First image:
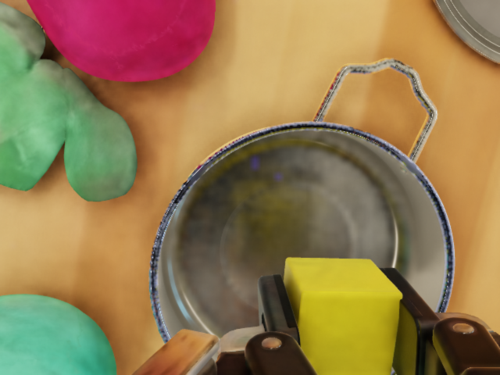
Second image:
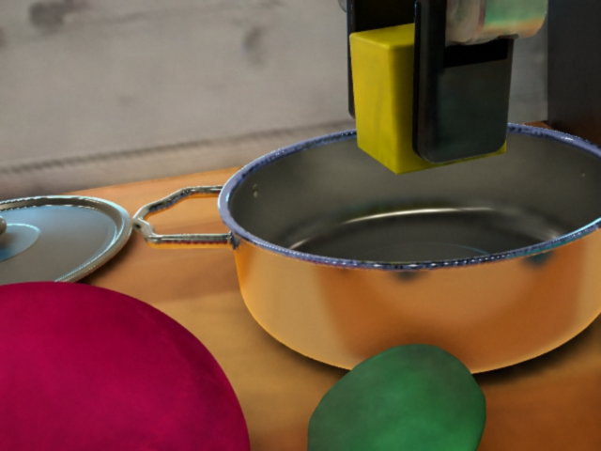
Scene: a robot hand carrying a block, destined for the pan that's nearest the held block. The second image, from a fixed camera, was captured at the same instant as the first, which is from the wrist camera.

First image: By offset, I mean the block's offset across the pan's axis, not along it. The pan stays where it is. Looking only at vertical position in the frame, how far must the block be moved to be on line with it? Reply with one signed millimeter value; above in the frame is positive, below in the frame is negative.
+6.2 mm

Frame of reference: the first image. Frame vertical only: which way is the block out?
Toward the bottom

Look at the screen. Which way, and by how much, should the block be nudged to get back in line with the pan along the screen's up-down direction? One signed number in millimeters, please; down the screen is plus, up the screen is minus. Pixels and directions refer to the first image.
-6.2 mm

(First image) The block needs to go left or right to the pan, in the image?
Left
